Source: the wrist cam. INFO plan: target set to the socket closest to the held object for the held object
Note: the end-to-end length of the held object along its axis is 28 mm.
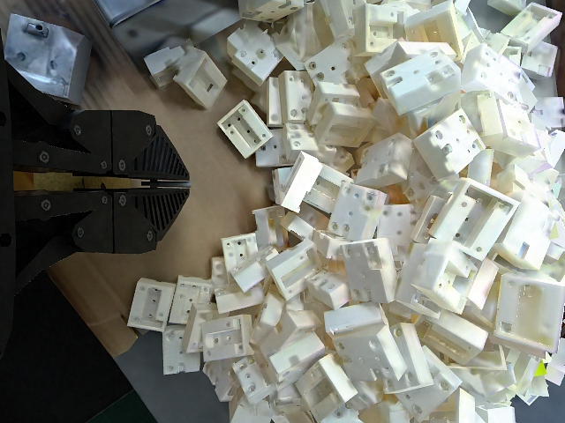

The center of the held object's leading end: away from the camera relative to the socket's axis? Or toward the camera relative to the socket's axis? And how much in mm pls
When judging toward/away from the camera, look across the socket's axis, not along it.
toward, 4 mm
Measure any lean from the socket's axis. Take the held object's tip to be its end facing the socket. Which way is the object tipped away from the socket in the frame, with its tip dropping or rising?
rising
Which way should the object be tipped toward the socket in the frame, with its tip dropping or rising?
dropping
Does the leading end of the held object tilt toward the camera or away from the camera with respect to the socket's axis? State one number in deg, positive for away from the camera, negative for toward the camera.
-7.3
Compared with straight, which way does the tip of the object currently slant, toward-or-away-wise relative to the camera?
Toward the camera
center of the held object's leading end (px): (141, 183)
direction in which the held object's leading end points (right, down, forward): [-0.96, -0.01, -0.29]
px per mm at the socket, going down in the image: 1.7
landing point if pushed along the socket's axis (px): (101, 189)
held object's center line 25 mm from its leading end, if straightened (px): (184, 176)
